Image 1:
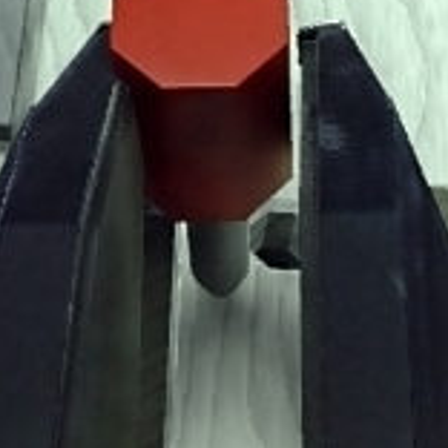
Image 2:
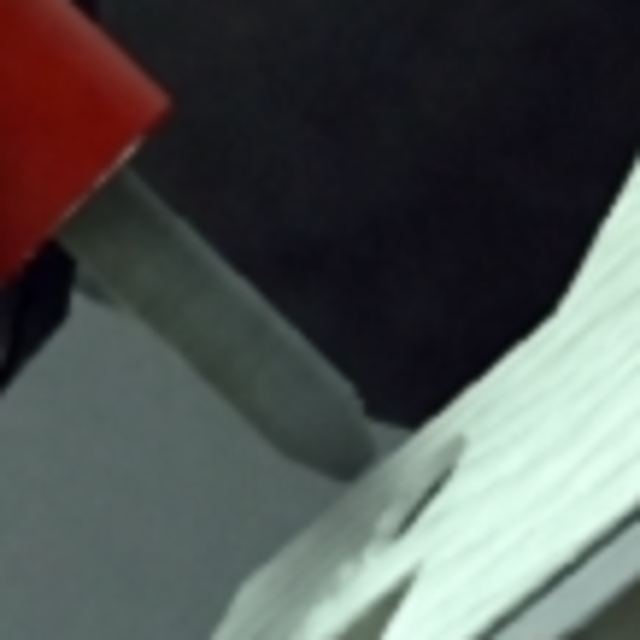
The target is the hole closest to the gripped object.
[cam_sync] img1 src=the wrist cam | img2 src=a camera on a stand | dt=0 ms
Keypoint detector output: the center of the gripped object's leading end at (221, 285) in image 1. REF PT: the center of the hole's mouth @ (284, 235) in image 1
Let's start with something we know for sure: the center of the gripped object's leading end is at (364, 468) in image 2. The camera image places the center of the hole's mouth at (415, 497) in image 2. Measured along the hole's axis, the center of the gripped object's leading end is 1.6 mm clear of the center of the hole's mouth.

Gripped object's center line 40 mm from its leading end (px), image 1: (201, 37)
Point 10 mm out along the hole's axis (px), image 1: (297, 179)
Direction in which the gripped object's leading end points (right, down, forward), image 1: [0.02, 0.71, 0.70]
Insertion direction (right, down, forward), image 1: [-0.13, 0.72, 0.68]
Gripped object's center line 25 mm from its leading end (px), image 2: (61, 173)
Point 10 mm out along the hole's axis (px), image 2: (283, 390)
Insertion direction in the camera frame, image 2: [0.76, 0.60, 0.23]
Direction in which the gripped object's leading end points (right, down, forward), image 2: [0.72, 0.69, 0.11]
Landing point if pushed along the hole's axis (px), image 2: (385, 484)
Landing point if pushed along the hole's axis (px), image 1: (219, 294)
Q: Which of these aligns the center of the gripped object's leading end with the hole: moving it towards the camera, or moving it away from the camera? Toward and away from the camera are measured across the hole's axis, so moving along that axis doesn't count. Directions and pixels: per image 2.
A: Towards
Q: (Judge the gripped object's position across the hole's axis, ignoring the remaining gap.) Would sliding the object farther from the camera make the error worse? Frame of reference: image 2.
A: Yes
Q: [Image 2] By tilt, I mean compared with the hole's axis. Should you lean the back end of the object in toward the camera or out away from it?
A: toward
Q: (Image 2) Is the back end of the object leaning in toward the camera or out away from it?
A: away
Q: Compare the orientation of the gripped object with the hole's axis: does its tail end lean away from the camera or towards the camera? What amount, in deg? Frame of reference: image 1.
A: Towards, 3 degrees
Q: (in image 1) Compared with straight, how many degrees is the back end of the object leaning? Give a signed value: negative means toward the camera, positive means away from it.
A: -3°
